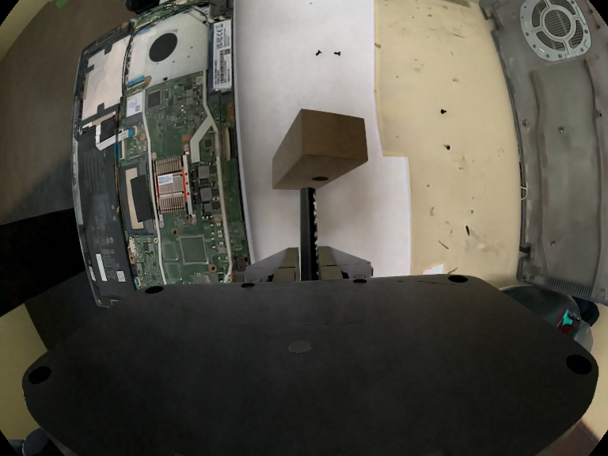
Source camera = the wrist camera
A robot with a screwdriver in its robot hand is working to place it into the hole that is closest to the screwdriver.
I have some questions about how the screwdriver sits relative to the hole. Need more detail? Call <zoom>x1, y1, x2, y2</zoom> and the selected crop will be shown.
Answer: <zoom>230, 140, 340, 250</zoom>
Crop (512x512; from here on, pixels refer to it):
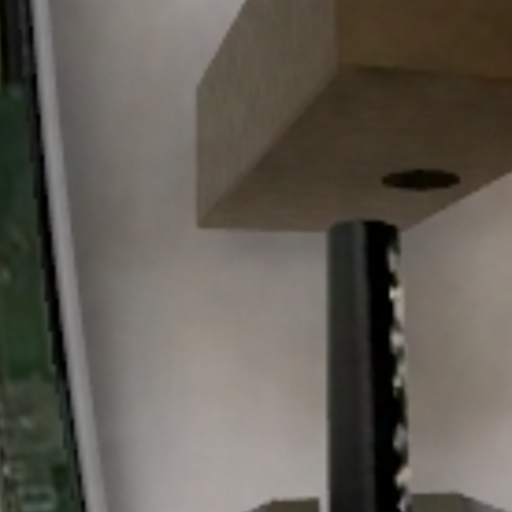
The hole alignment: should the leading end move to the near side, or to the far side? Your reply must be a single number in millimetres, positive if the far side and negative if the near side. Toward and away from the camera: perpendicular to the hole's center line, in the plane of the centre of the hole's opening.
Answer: 2
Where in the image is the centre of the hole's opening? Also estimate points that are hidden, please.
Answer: (421, 180)
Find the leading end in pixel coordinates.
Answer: (363, 231)
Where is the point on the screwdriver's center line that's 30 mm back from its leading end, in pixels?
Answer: (370, 468)
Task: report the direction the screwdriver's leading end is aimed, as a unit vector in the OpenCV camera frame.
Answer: [-0.03, -0.99, 0.13]
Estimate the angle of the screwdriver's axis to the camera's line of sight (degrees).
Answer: 74 degrees
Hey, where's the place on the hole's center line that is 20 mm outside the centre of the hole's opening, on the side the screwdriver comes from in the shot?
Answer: (426, 334)
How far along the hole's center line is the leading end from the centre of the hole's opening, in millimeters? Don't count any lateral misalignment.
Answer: 7 mm
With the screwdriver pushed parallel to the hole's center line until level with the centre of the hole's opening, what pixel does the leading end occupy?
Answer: (362, 178)
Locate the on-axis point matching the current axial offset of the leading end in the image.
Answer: (423, 232)
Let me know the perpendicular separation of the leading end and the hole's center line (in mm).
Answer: 8 mm
